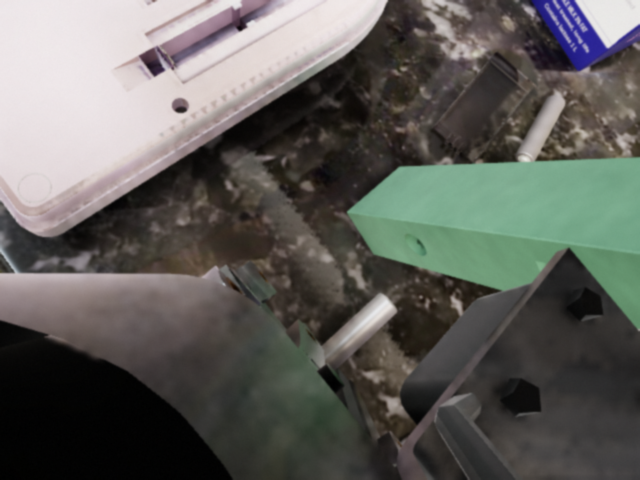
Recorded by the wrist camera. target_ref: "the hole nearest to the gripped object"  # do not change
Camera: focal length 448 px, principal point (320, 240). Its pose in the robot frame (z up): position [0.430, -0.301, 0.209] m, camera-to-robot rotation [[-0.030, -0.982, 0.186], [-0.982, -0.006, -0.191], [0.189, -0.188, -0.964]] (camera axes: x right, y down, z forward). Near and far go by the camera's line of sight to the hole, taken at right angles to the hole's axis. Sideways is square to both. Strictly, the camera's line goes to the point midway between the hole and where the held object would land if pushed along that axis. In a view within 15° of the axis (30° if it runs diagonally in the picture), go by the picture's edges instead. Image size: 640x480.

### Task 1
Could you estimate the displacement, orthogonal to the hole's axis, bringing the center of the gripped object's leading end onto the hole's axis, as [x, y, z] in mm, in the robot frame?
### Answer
[8.0, 6.8, 7.9]

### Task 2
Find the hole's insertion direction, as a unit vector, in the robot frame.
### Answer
[0.64, -0.76, 0.00]

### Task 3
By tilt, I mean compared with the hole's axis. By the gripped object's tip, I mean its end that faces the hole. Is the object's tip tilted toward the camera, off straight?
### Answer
Yes.

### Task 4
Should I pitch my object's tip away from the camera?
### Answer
Yes.

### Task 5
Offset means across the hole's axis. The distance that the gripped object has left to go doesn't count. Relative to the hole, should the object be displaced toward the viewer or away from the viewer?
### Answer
Toward the viewer

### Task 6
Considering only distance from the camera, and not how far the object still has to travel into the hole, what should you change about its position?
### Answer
Move it closer to the camera

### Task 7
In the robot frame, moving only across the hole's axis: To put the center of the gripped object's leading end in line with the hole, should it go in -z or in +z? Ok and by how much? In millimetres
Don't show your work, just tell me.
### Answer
+z, 7.9 mm

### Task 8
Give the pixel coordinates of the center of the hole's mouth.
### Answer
(415, 244)

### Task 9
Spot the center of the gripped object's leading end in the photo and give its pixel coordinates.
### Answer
(389, 301)

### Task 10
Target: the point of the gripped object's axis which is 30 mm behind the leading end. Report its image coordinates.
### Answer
(333, 352)

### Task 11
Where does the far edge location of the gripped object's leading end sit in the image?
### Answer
(388, 302)

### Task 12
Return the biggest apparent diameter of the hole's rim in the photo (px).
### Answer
29 px

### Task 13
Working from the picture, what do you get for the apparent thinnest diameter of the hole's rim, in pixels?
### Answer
12 px

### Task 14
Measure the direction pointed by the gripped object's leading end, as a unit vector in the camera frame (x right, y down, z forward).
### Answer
[0.75, -0.66, 0.12]

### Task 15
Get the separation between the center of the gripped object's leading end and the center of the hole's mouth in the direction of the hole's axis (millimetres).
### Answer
21.0 mm

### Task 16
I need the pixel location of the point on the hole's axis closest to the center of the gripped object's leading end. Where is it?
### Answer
(378, 279)

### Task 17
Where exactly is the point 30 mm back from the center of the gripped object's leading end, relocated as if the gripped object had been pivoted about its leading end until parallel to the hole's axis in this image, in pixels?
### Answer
(335, 353)

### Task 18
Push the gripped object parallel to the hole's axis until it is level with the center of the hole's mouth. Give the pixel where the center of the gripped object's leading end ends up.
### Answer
(424, 267)

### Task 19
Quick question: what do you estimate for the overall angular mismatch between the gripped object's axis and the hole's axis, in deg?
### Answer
8°
